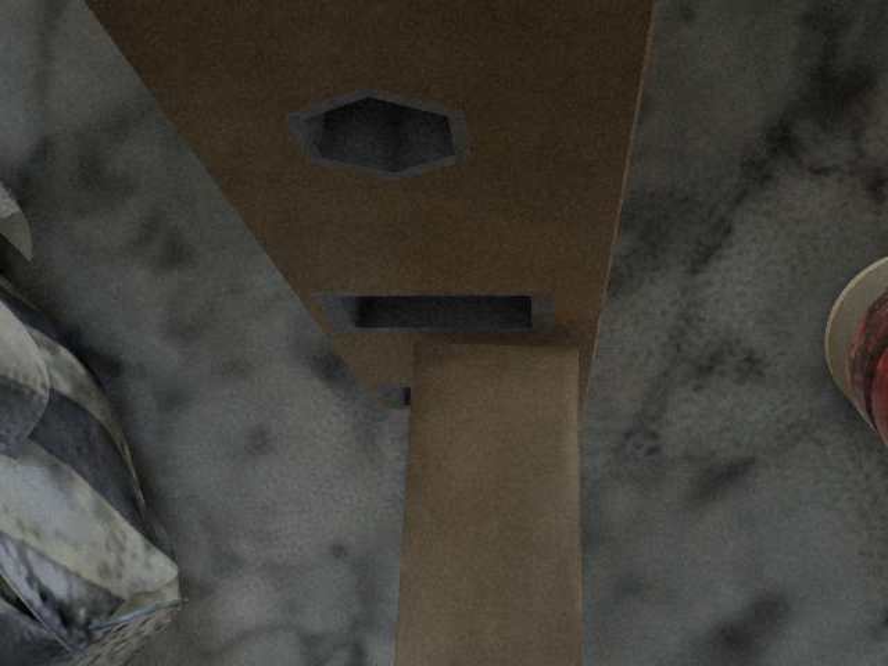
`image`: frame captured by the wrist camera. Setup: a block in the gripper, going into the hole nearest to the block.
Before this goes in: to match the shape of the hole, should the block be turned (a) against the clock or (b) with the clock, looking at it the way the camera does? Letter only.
a

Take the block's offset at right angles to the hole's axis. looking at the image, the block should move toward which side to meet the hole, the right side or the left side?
the left side

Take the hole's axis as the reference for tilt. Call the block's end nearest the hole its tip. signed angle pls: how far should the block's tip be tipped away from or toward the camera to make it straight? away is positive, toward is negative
-8°

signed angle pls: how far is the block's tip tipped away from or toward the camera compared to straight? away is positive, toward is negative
+8°

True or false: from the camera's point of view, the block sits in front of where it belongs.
False
